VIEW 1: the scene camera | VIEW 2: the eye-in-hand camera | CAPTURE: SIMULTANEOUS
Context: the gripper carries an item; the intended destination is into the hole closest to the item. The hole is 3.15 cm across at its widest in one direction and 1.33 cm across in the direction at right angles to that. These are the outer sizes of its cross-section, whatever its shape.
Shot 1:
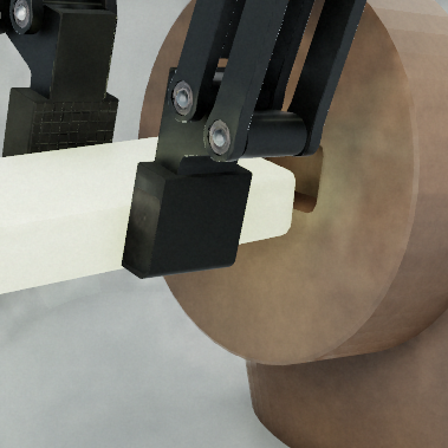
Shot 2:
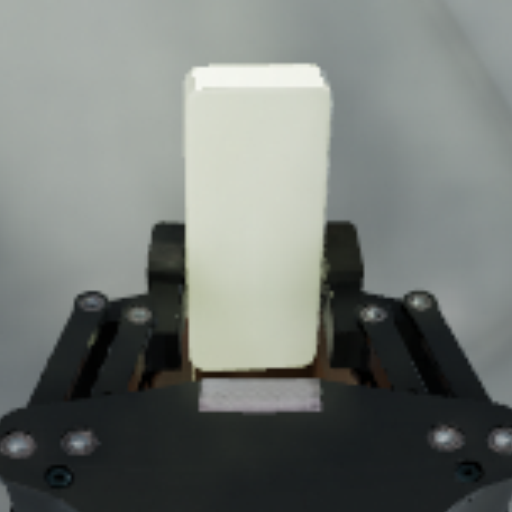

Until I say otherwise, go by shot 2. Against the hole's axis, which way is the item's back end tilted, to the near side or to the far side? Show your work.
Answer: If it were straight, the item would be seen about 39° from end-on
It's seen about 47° from end-on
Its back end leans 47 - 39 = 8° to the far side, so its leading end points to the near side
=> far side
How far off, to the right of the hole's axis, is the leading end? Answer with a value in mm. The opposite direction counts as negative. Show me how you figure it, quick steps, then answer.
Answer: Leading end at (251, 356), hole at (258, 373)
Gap along the axis ≈ 3.7 mm
Pushed straight in, it lands at (251, 365)
Its miss has a component of 6.8 px left
Scale that way ≈ 4.09 px/mm
Offset = 6.8 / 4.09 = 1.7 mm
=> -1.7
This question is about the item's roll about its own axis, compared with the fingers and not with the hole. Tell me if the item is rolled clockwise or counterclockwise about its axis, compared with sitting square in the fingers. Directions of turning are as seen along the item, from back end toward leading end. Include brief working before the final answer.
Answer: Across its leading end, its midline runs from (193, 357) to (309, 353)
Square in the fingers, that would run from (193, 355) to (309, 355)
So it's rolled about 3° counterclockwise
=> counterclockwise
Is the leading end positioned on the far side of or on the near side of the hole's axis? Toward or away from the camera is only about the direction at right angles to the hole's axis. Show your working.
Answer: Shot 2: leading end at (251, 356), hole at (258, 373)
Shot 1: leading end at (249, 180), hole at (262, 163)
Let g be the gap along the axis, d the offset away from shot 2's camera, and s the offset to the right in shot 2
s ≈ -1.7 mm
In shot 2 it looks 4.5 mm out along the axis: 0.62 g + 0.79 d = 4.5
In shot 1 it looks 3.2 mm across the axis (down is positive): 0.93 d - 0.36 s = 3.2
Solving: g = 3.7 mm, d = 2.8 mm
=> far side
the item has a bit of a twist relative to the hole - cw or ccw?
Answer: cw
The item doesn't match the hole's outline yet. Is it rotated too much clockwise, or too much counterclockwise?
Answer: It's rotated too much clockwise.
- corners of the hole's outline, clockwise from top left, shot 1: (212, 113), (325, 144), (314, 215), (204, 180)
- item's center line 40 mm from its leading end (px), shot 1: (65, 211)
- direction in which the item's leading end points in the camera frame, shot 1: [0.71, -0.18, 0.68]
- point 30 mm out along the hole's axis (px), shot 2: (259, 294)
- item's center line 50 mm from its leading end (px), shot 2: (255, 192)
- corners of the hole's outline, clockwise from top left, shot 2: (190, 361), (315, 345), (328, 384), (197, 401)
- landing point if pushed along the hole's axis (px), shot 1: (264, 179)
